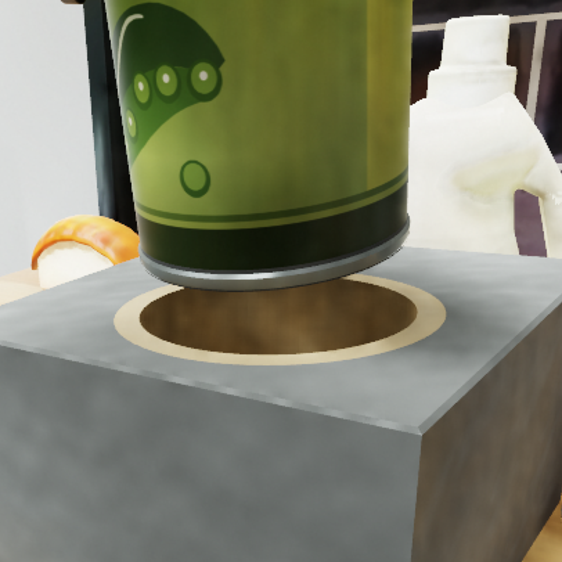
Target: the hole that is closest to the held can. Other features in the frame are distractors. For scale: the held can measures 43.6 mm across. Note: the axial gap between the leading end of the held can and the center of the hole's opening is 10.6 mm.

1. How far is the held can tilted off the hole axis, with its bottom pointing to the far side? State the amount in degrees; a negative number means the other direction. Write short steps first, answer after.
If it were straight, the held can would be seen about 78° from end-on
It's seen about 72° from end-on
Its back end leans 78 - 72 = 6° to the near side, so its bottom points to the far side
So: 6
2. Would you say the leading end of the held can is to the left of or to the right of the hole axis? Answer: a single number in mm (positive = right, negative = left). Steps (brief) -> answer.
Bottom at (270, 241), hole at (274, 309)
Gap along the axis ≈ 10.6 mm
Pushed straight in, it lands at (270, 304)
Its miss has a component of 4.0 px left
Scale that way ≈ 6.03 px/mm
Offset = 4.0 / 6.03 = 0.7 mm
So: -0.7
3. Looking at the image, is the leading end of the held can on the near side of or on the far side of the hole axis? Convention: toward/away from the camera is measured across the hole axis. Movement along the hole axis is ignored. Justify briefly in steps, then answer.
Bottom at (270, 241), hole at (274, 309)
Gap along the axis ≈ 10.6 mm
Pushed straight in, it lands at (270, 304)
Its miss has a component of 5.4 px to the far side
Scale that way ≈ 1.68 px/mm
Offset = 5.4 / 1.68 = 3.2 mm
So: far side
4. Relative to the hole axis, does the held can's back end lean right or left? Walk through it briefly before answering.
Bottom at (270, 241)
30 mm back along its center line: (258, 42)
If it were straight, that would be at (271, 39)
The difference has a component of 12.8 px left
At about 6.88 px/mm, that's 12.8 / 6.88 = 1.9 mm
Its back end leans asin(1.9 / 30) = 4° that way, so its bottom points right
So: left
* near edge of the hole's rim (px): (274, 354)
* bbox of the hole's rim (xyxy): [139, 275, 417, 354]
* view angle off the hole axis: 74°
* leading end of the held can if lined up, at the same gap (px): (274, 245)
